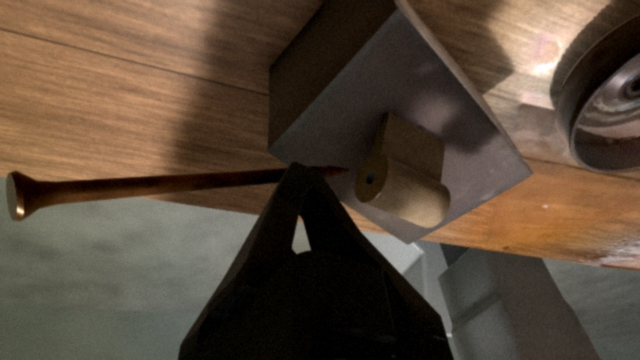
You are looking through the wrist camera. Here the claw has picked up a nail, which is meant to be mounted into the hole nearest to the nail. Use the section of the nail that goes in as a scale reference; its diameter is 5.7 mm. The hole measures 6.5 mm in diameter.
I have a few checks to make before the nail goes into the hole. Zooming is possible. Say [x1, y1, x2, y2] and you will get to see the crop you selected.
[300, 120, 400, 220]
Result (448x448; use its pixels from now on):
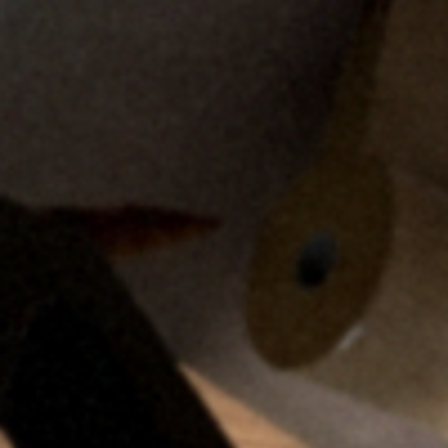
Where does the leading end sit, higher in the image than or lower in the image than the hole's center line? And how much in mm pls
lower, 0.6 mm
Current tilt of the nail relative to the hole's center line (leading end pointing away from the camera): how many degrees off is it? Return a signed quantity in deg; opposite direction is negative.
+25
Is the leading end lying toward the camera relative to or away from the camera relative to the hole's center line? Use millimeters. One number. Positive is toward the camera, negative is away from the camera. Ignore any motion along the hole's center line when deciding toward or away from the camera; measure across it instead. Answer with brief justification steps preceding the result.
Leading end at (216, 223), hole at (315, 260)
Gap along the axis ≈ 12.2 mm
Pushed straight in, it lands at (302, 261)
Its miss has a component of 11.8 px away from the camera
Scale that way ≈ 5.01 px/mm
Offset = 11.8 / 5.01 = 2.4 mm
Answer: -2.4
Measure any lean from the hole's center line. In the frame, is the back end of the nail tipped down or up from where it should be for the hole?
down
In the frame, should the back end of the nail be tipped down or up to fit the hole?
up
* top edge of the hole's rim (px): (327, 233)
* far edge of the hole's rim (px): (300, 254)
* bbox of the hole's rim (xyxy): [296, 232, 335, 289]
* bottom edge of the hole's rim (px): (303, 288)
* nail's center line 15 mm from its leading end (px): (126, 230)
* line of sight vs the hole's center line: 56 deg
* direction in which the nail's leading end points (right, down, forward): [0.67, -0.07, 0.74]
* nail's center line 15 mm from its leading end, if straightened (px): (102, 174)
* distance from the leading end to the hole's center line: 2.4 mm
